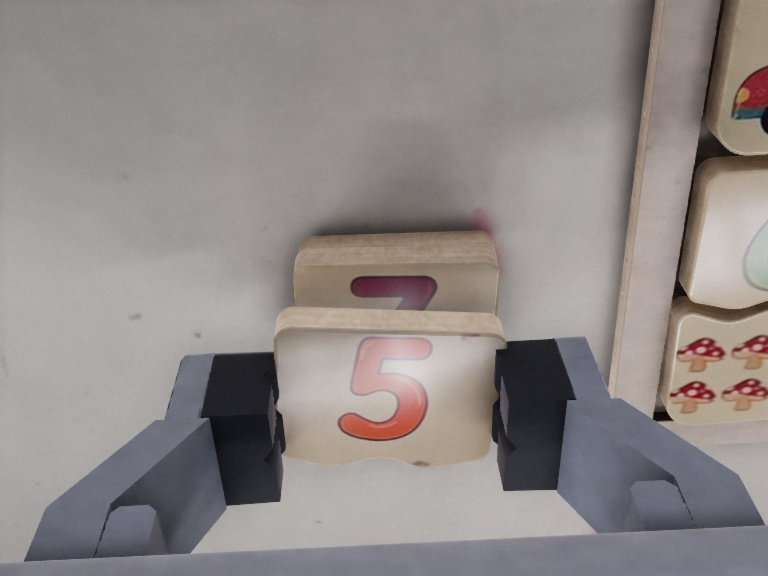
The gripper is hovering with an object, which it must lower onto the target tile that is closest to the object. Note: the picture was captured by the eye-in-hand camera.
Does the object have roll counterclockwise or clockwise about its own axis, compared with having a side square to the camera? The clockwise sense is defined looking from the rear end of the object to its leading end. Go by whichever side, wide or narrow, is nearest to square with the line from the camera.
clockwise
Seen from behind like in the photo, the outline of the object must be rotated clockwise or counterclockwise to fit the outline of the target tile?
counterclockwise
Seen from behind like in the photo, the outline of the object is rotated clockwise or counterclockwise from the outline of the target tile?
clockwise
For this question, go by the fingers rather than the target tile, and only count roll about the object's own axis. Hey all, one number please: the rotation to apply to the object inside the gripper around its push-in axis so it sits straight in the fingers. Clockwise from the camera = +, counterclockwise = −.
-5°
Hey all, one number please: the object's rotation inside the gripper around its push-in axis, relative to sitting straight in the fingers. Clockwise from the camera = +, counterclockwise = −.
5°
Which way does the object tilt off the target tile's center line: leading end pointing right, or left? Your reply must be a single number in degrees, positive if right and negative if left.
0
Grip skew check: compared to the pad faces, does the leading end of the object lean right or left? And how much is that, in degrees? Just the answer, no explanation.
0 deg
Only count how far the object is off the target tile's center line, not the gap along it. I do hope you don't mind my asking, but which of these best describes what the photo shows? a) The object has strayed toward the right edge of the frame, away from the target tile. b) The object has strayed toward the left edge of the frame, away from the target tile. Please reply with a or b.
b
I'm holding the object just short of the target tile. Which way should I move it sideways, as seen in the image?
Right.
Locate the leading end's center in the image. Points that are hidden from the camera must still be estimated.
[385, 380]
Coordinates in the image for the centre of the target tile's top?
[396, 331]
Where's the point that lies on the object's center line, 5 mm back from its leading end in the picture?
[386, 399]
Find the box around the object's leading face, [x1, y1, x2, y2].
[276, 305, 503, 445]
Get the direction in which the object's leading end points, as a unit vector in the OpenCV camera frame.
[-0.03, -0.54, 0.84]
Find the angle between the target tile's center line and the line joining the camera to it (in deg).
36 deg
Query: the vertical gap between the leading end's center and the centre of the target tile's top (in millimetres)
13.4 mm
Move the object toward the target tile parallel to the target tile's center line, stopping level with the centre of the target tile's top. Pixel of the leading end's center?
[383, 331]
